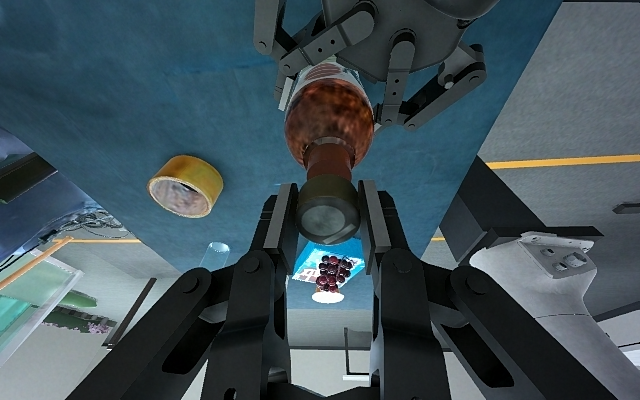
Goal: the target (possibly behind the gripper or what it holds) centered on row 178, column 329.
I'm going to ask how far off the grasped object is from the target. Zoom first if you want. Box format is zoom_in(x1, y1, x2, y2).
zoom_in(270, 130, 380, 240)
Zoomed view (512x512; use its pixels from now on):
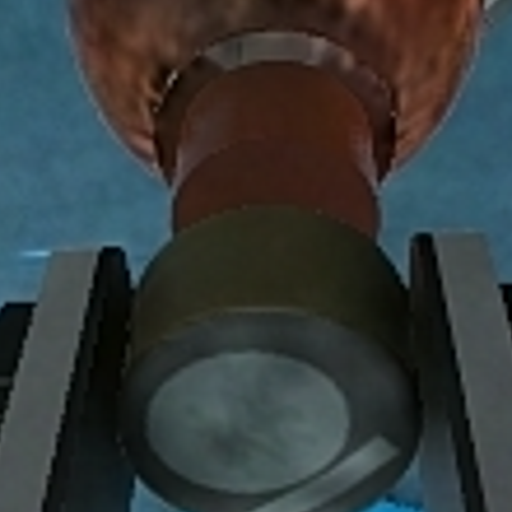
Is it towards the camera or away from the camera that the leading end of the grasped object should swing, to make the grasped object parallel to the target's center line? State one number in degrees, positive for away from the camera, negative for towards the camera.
-10
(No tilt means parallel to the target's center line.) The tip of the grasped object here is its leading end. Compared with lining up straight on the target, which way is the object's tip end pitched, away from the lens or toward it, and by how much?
Away from the lens, 10°
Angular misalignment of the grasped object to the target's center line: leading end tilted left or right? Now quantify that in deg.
Right, 1 degree
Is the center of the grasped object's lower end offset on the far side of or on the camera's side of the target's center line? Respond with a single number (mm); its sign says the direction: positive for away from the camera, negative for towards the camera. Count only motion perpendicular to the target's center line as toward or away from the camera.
2.5
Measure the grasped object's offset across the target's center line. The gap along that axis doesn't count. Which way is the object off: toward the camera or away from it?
Away from the camera, 2.5 mm.
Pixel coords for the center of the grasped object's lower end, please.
[270, 328]
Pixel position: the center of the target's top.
[274, 225]
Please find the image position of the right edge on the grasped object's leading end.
[411, 328]
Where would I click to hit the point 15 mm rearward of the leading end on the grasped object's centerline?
[268, 417]
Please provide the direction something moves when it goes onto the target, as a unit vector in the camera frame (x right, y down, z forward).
[0.03, -0.71, 0.71]
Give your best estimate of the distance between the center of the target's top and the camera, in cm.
11.2 cm
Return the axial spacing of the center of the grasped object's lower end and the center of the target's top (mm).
14.7 mm
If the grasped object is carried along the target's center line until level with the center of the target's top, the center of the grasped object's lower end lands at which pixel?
[270, 242]
